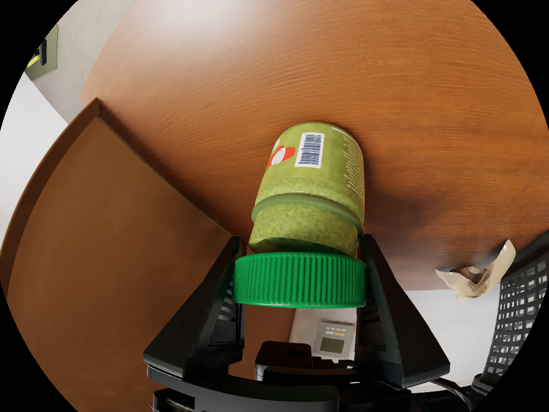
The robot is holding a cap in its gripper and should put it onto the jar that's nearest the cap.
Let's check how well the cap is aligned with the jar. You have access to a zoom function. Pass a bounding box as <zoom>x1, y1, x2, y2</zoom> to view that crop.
<zoom>190, 150, 430, 390</zoom>
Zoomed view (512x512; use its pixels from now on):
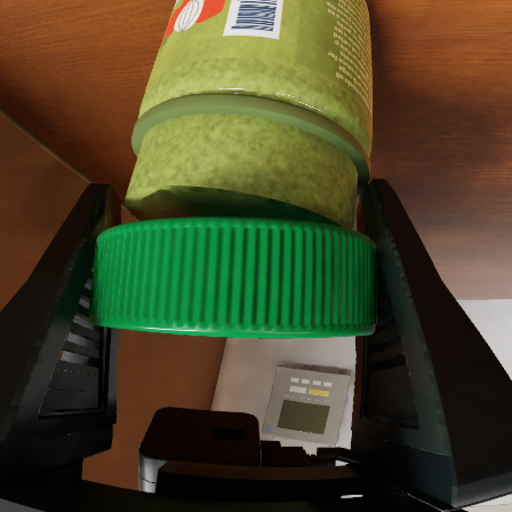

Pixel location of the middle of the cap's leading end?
[235, 255]

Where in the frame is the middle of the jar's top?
[235, 232]

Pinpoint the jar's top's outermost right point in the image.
[348, 250]

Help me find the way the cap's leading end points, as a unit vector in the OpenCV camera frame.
[0.08, -0.87, 0.49]

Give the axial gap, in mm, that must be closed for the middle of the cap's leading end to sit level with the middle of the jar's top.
7 mm

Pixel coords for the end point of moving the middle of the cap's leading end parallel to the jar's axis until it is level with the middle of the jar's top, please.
[241, 228]

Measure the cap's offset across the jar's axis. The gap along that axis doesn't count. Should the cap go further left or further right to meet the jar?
left

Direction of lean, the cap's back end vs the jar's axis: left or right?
right

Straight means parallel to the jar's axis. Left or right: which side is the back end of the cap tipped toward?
Right

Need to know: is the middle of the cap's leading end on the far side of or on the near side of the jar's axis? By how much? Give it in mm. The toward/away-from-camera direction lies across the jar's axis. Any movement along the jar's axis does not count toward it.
4 mm to the near side
